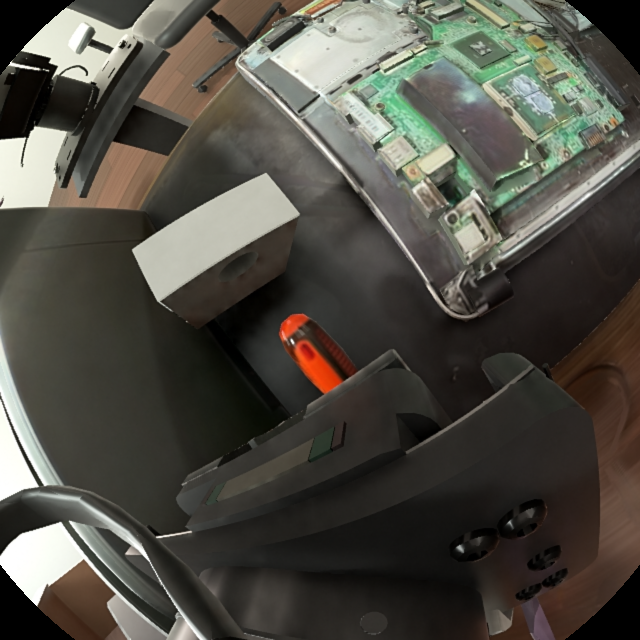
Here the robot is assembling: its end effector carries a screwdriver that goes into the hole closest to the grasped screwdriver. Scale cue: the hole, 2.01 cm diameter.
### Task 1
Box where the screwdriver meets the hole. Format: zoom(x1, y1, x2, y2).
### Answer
zoom(160, 180, 380, 400)
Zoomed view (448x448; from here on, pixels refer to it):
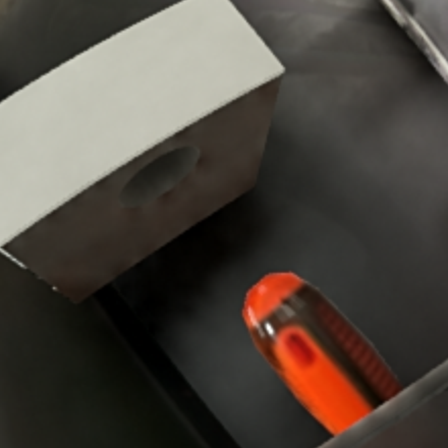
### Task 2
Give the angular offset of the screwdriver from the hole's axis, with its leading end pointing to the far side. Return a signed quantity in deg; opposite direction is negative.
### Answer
-6
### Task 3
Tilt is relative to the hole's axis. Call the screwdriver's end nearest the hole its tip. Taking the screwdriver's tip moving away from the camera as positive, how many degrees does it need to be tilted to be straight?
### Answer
6°
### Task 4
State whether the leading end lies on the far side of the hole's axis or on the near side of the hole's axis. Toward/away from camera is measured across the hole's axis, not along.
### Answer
Far side
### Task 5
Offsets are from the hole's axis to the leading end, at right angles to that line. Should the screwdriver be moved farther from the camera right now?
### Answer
No
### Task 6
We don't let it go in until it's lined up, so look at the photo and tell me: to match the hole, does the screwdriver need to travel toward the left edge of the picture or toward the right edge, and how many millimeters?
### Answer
Toward the left edge, 4 mm
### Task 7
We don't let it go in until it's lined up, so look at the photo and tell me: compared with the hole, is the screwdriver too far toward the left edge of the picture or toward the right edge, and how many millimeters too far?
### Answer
Toward the right edge, 4 mm
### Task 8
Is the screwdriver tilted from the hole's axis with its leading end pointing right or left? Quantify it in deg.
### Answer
Left, 5°
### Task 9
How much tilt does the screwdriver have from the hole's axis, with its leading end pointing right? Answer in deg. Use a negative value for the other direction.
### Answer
-5
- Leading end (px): (257, 283)
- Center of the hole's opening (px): (159, 177)
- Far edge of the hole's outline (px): (169, 190)
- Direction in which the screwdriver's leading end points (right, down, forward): [-0.65, -0.76, -0.09]
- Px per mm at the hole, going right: 4.8
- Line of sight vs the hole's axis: 70°
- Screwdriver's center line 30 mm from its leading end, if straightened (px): (343, 401)
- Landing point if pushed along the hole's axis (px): (179, 171)
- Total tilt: 8°
